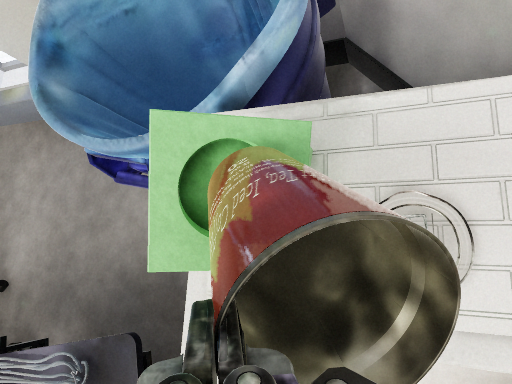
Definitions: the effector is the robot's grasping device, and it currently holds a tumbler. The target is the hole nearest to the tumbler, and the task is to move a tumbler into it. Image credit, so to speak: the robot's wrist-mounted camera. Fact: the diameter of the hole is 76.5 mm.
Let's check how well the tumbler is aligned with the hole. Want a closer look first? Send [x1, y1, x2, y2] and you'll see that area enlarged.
[80, 84, 380, 384]
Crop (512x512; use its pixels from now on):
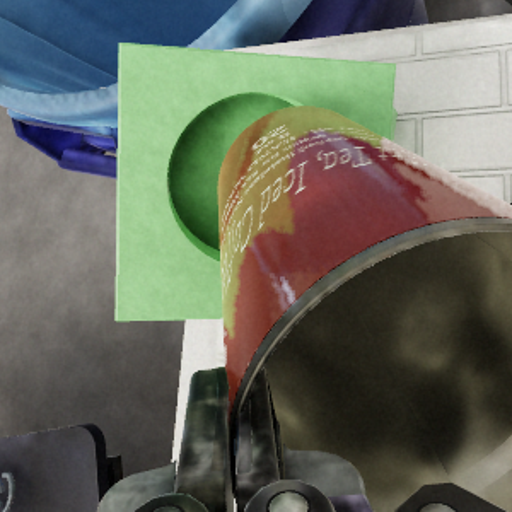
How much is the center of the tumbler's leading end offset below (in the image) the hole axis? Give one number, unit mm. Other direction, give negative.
0.9
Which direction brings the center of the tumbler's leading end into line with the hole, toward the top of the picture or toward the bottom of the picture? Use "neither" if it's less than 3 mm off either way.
neither
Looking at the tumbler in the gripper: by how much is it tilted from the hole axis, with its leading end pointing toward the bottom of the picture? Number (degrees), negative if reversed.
-11
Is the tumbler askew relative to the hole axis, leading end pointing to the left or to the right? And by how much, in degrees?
1 deg left
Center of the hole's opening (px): (258, 182)
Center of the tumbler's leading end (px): (299, 185)
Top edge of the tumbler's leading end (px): (303, 105)
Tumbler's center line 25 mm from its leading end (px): (313, 207)
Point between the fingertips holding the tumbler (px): (232, 406)
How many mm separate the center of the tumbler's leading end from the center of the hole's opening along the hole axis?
Hard to tell when looking along the axis: roughly 2 to 27 mm. A side view would settle it.
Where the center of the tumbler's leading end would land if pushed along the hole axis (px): (296, 183)
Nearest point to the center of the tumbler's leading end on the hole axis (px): (260, 184)
